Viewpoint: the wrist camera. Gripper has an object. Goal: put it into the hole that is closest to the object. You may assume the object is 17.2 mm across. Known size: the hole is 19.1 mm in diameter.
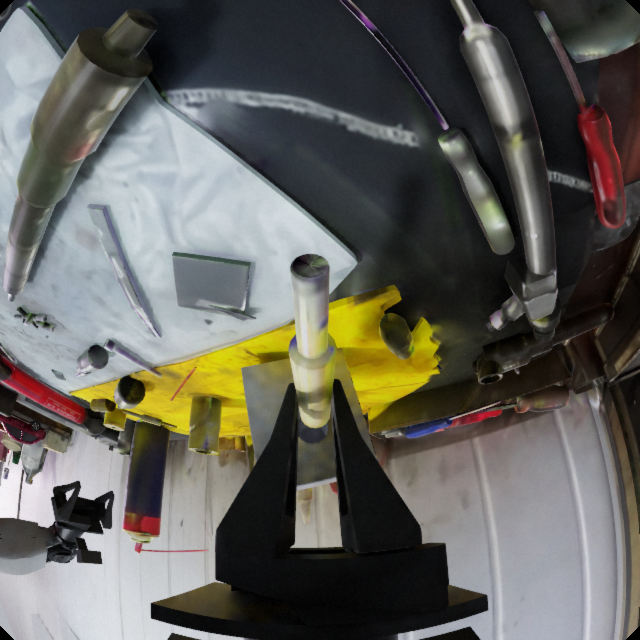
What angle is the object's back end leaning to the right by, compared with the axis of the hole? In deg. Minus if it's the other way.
-1

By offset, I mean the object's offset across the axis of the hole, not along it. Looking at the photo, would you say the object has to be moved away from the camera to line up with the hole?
No
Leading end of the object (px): (315, 414)
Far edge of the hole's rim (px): (311, 413)
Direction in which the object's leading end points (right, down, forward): [0.00, 0.58, 0.81]
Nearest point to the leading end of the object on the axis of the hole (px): (311, 423)
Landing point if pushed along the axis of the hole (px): (315, 418)
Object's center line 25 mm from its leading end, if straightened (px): (315, 399)
